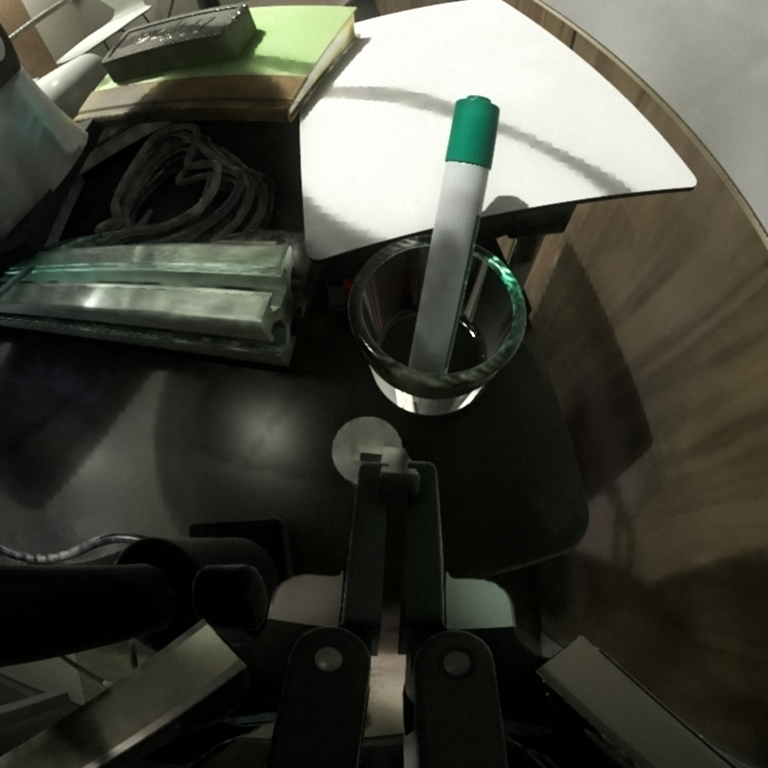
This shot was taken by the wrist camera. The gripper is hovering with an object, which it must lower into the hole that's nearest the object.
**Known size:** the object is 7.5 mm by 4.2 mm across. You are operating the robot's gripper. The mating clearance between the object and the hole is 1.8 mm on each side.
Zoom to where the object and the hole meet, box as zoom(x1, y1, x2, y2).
zoom(340, 380, 480, 520)
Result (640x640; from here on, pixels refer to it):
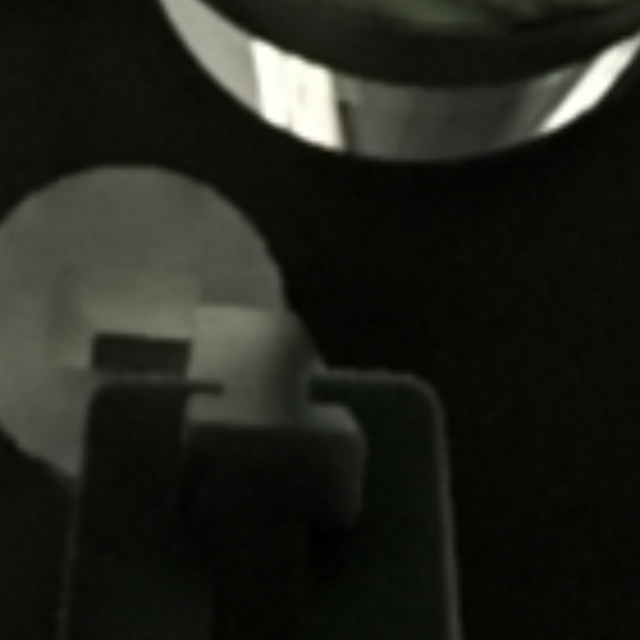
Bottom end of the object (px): (244, 336)
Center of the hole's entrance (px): (122, 320)
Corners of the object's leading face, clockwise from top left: (195, 304), (297, 312), (293, 368), (191, 360)
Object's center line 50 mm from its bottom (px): (266, 446)
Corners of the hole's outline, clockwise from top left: (55, 263), (201, 276), (190, 379), (43, 364)
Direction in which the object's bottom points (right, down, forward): [0.00, 0.08, 1.00]
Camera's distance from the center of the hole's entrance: 13.6 cm

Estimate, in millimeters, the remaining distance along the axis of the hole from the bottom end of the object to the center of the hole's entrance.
Hard to tell from nearly end-on: roughly 0 to 6 mm. A look from the side would settle it.
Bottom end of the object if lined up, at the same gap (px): (118, 311)
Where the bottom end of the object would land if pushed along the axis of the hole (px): (245, 345)

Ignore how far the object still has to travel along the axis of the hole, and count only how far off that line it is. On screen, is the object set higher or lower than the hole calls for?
lower

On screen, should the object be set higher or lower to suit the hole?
higher

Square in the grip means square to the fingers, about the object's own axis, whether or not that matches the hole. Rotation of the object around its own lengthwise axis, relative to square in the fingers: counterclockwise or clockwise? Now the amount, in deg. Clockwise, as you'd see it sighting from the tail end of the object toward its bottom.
Clockwise, 2 degrees

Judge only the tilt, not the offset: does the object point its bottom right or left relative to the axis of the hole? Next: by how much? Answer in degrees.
Left, 2 degrees

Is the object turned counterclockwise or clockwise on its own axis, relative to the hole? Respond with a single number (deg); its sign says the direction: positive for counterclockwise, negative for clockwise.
1

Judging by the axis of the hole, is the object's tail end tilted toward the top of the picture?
No

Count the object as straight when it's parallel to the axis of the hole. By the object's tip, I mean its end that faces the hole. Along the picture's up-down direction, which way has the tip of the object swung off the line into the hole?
Upward
